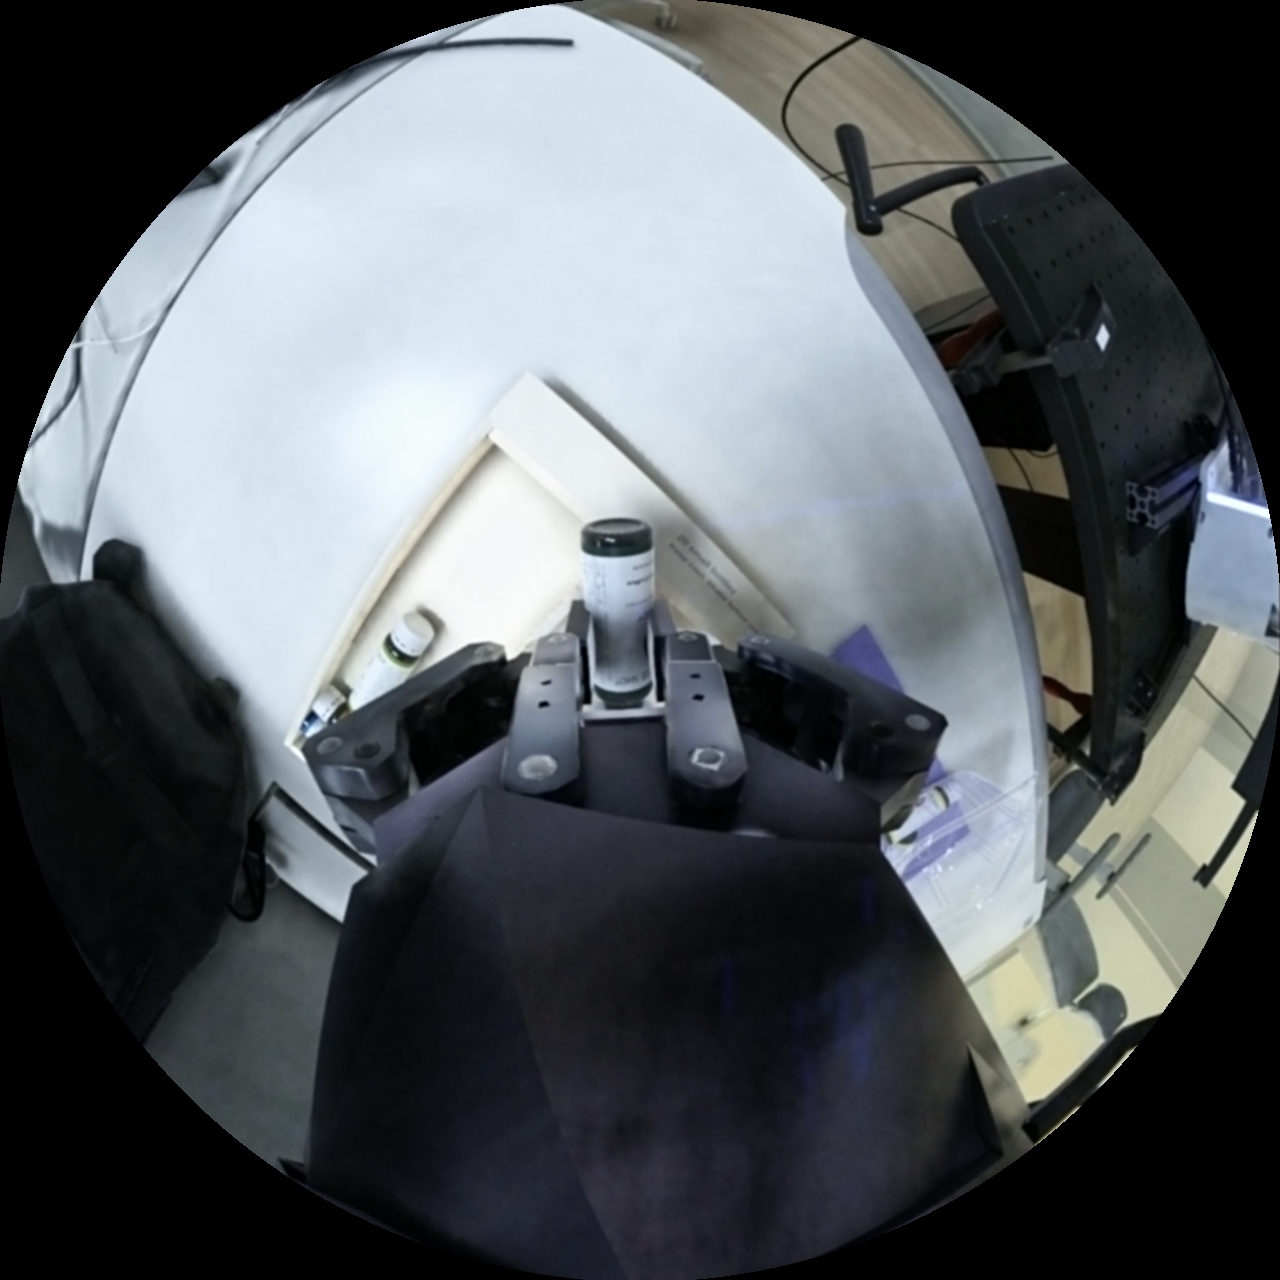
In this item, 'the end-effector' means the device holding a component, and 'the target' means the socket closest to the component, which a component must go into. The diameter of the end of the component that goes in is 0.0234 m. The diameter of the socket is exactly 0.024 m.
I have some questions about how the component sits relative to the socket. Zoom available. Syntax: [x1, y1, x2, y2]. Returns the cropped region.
[460, 420, 820, 780]
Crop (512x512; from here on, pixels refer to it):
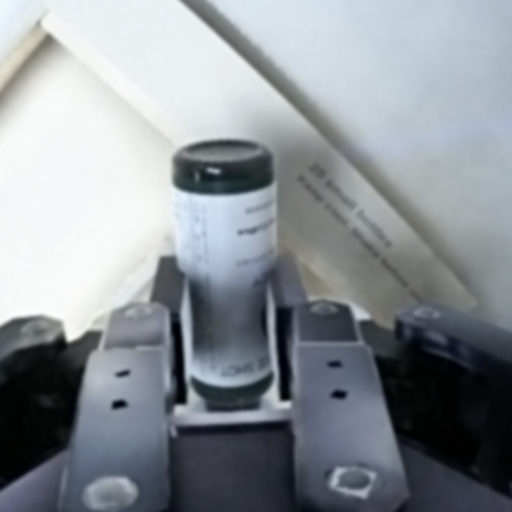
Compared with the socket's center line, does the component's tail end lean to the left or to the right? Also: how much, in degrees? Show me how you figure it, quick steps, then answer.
Leading end at [232, 401]
50 mm back along its center line: [225, 231]
If it were straight, that would be at [226, 223]
The difference has a component of 1.4 px to the left
At about 4.17 px/mm, that's 1.4 / 4.17 = 0.3 mm
Its tail end leans asin(0.3 / 50) = 0° that way
So: 0°
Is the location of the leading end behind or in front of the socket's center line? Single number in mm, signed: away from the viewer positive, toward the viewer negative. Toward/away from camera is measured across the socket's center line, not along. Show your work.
Leading end at [232, 401], socket at [232, 413]
Gap along the axis ≈ 2.8 mm
Pushed straight in, it lands at [233, 410]
Its miss has a component of 2.9 px away from the viewer
Scale that way ≈ 1.88 px/mm
Offset = 2.9 / 1.88 = 1.5 mm
So: +1.5
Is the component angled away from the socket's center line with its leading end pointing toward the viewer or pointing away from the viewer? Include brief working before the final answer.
If it were straight, the component would be seen about 59° from end-on
It's seen about 52° from end-on
Its tail end leans 59 - 52 = 7° toward the viewer, so its leading end points away from the viewer
So: Away
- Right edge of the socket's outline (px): [275, 411]
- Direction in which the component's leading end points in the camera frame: [0.02, 0.87, 0.49]
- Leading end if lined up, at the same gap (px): [231, 404]
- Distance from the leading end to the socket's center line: 1.5 mm
